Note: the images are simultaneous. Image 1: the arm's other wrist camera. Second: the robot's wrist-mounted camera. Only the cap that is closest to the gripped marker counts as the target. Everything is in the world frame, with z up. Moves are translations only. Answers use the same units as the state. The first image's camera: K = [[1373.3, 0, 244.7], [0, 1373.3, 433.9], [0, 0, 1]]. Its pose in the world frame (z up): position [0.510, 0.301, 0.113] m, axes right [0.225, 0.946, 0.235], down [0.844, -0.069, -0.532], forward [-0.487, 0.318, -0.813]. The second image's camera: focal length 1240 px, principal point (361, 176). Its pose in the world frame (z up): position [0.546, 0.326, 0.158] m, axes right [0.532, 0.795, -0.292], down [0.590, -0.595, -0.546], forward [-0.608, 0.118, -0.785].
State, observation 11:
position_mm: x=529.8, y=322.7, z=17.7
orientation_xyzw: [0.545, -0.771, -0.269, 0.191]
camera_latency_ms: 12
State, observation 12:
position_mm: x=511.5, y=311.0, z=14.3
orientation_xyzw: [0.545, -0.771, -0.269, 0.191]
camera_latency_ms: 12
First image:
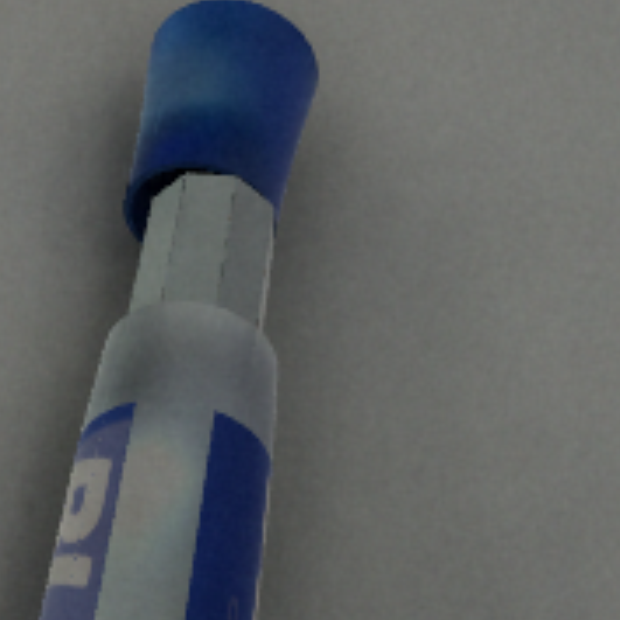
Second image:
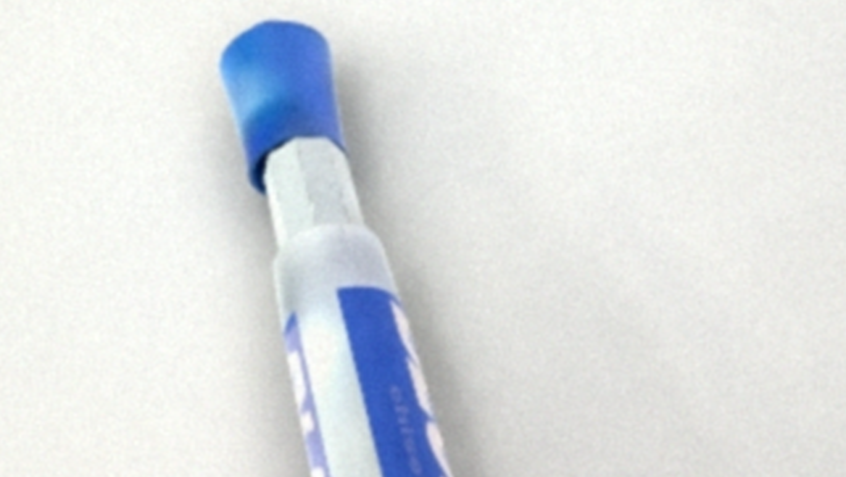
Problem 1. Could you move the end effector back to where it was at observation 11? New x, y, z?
x=529.8, y=322.7, z=17.7
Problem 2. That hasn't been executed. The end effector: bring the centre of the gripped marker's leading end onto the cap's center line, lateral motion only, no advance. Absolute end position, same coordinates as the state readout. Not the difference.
x=511.0, y=309.8, z=12.7
